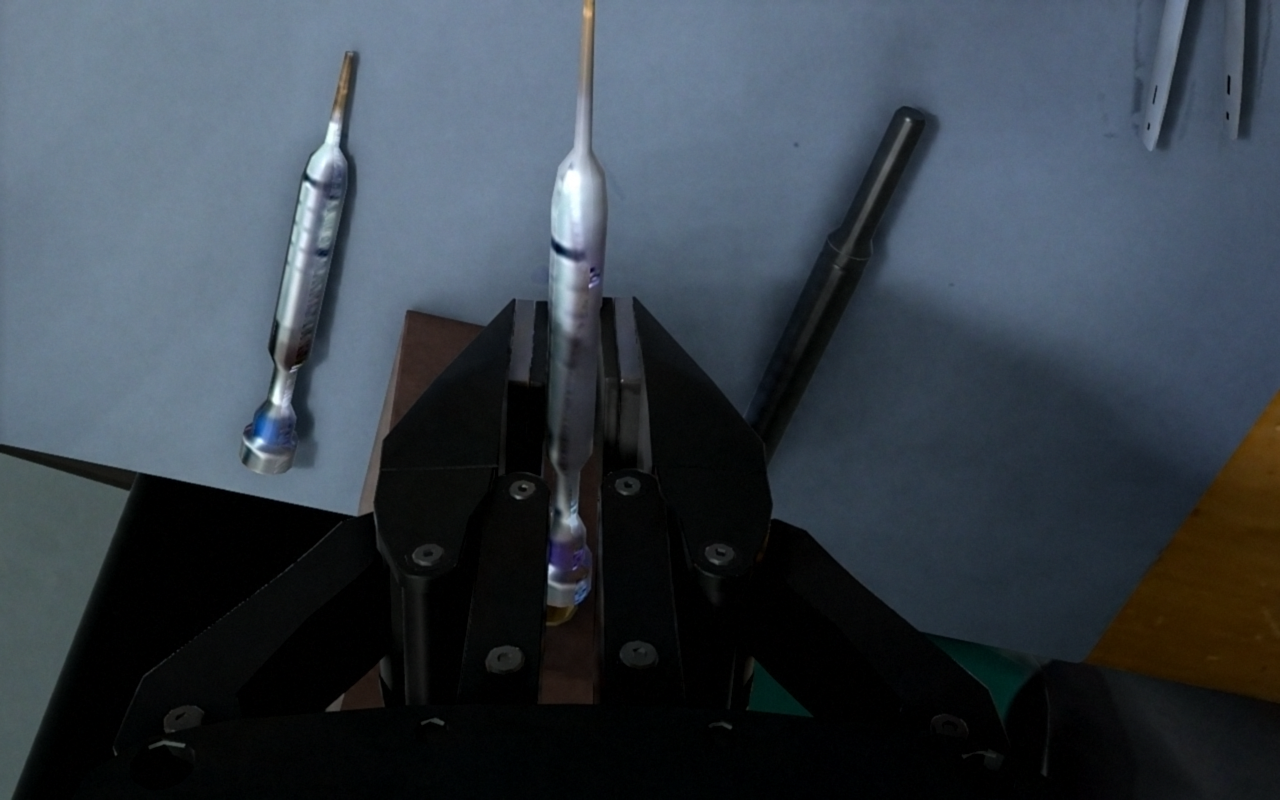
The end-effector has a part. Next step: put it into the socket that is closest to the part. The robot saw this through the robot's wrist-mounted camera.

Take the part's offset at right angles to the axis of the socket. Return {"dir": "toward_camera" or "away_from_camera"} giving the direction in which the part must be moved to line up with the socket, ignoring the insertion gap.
{"dir": "toward_camera"}
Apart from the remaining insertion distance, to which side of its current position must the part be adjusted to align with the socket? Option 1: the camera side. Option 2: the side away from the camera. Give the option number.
1
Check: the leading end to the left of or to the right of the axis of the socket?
Right
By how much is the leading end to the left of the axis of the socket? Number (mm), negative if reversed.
-2.9
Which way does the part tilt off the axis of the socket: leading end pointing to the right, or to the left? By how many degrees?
Right, 12°
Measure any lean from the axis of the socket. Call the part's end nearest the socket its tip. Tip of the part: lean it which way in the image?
Left
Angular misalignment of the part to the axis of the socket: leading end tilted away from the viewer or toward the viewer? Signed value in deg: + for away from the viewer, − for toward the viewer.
9
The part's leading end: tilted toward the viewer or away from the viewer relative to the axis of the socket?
Away
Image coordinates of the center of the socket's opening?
[539, 594]
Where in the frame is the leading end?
[561, 583]
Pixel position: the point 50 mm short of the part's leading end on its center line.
[570, 374]
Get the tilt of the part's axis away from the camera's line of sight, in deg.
38°
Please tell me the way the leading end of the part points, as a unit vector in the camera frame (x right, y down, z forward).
[-0.07, 0.72, 0.69]
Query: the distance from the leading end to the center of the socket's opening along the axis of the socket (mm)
3.7 mm
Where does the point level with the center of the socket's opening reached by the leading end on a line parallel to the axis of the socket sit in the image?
[555, 597]
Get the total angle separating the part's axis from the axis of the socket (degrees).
15°
